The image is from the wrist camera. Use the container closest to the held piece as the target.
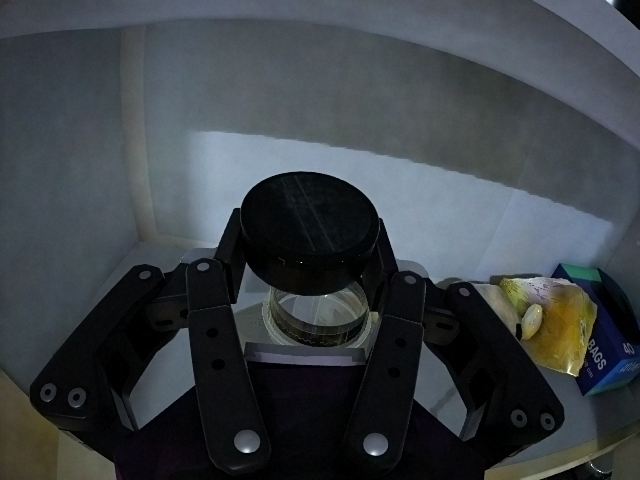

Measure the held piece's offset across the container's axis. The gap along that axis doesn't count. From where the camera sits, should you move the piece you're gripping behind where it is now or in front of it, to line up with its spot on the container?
In front
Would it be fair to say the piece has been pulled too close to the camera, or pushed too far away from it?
pushed
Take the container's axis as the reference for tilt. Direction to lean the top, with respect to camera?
Away from the camera.
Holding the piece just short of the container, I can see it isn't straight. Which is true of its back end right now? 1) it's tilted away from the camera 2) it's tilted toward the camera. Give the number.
2
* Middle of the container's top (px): [322, 288]
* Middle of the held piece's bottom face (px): [306, 243]
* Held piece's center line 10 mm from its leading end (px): [308, 226]
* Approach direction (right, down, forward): [-0.14, 0.82, 0.56]
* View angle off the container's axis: 47°
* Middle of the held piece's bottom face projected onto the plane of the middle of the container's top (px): [300, 282]
